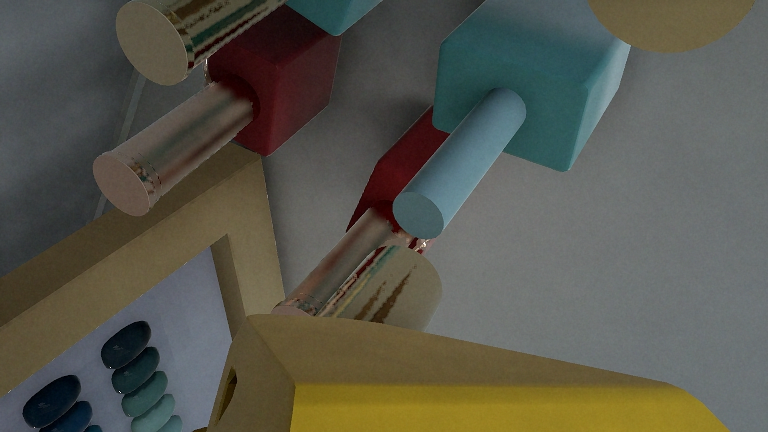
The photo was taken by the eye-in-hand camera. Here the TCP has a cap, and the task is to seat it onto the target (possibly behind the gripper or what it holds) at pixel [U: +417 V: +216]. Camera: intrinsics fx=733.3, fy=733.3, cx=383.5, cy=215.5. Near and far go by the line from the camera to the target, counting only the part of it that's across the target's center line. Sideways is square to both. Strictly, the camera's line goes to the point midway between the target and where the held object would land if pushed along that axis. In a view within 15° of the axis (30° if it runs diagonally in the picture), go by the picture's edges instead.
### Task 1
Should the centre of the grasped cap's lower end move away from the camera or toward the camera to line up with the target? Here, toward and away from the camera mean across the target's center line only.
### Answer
Away

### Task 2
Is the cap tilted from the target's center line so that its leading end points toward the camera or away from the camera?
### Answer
Away

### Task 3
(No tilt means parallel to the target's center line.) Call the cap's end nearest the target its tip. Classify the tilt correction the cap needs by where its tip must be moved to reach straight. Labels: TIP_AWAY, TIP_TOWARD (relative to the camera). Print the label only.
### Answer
TIP_TOWARD
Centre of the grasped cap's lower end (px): [400, 284]
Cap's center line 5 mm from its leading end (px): [388, 302]
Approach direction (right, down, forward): [0.48, -0.56, 0.68]
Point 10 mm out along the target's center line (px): [388, 252]
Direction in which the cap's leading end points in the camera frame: [0.36, -0.41, 0.84]
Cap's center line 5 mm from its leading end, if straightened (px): [383, 306]
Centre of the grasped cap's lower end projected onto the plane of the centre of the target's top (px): [449, 219]
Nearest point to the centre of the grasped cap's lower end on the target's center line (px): [367, 278]
